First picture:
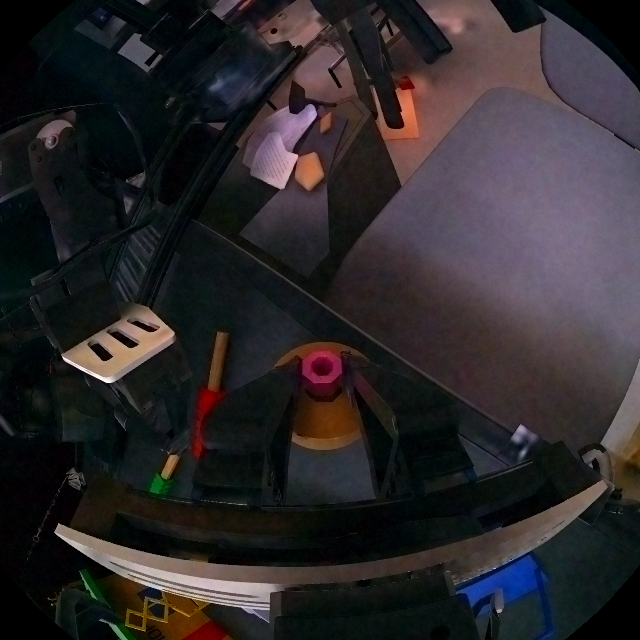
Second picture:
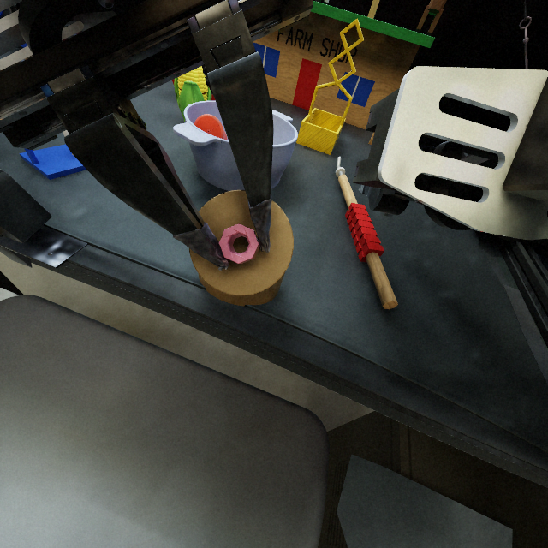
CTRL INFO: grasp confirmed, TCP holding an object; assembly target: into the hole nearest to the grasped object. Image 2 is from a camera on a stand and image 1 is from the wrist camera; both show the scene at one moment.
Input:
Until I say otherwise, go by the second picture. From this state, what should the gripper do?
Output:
Move the object 1 mm left and 2 mm toward the top of the picture. Then push it straight in.
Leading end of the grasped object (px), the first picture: (322, 380)
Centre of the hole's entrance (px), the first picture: (323, 385)
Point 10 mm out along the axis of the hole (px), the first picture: (323, 375)
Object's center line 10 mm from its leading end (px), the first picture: (322, 369)
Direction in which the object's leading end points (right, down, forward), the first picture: [0.02, 0.71, 0.70]
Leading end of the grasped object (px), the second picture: (242, 245)
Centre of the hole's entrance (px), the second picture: (240, 243)
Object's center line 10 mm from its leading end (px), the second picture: (239, 244)
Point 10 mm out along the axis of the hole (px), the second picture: (238, 241)
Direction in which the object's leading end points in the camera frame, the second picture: [0.01, -0.05, 1.00]
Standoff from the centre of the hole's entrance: 2 mm
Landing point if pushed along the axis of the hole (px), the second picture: (242, 245)
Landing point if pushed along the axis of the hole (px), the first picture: (322, 382)
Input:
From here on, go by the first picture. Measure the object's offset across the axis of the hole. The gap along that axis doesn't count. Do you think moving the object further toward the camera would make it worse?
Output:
No
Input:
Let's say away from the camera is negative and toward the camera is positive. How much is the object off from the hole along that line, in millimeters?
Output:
-2 mm
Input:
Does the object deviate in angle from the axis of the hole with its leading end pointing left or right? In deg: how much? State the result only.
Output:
0°
